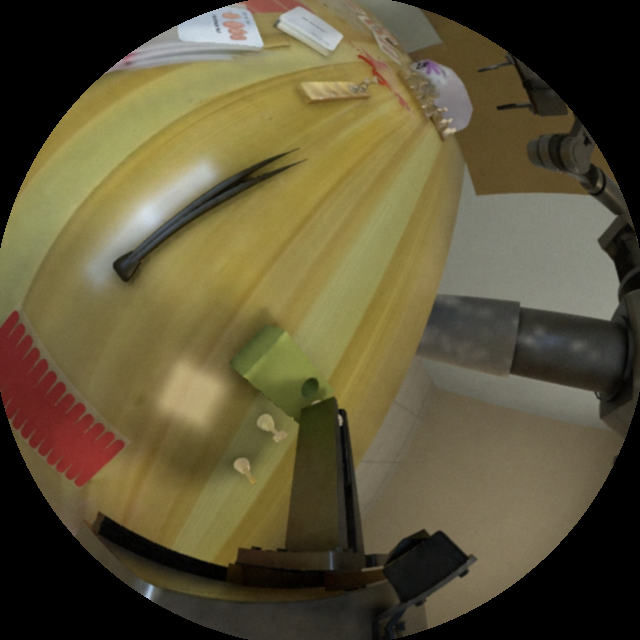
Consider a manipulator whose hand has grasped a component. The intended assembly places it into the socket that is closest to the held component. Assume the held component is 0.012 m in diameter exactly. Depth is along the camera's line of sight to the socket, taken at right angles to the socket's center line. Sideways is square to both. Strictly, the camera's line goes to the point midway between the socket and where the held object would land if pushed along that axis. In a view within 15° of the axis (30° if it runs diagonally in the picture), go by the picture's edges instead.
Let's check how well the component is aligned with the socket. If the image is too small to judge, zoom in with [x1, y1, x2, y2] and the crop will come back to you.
[280, 370, 390, 480]
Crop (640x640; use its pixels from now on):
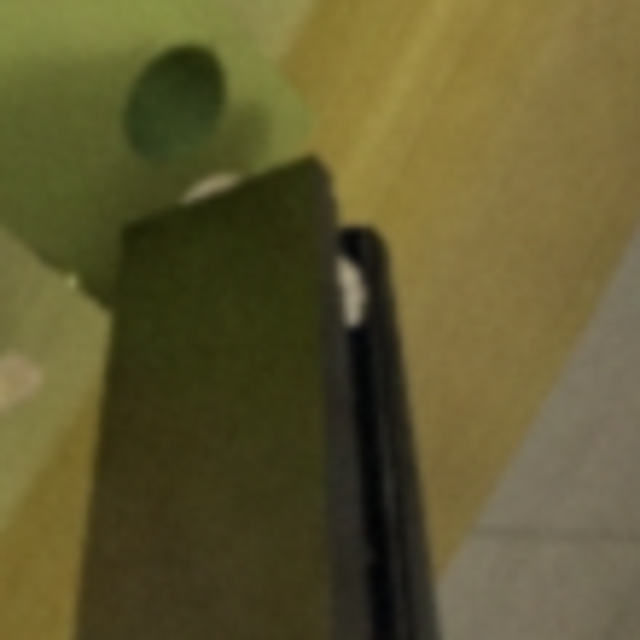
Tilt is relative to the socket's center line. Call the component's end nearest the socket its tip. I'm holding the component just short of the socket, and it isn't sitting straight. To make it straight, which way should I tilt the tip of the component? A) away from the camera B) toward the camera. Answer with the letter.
B
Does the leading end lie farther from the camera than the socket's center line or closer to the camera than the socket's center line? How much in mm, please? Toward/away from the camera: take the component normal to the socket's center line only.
12 mm farther
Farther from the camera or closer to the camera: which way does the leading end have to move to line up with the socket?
Closer
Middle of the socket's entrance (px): (176, 104)
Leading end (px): (215, 224)
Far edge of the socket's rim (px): (214, 128)
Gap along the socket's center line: 3 mm
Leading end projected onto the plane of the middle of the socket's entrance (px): (196, 212)
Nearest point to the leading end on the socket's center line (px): (195, 115)
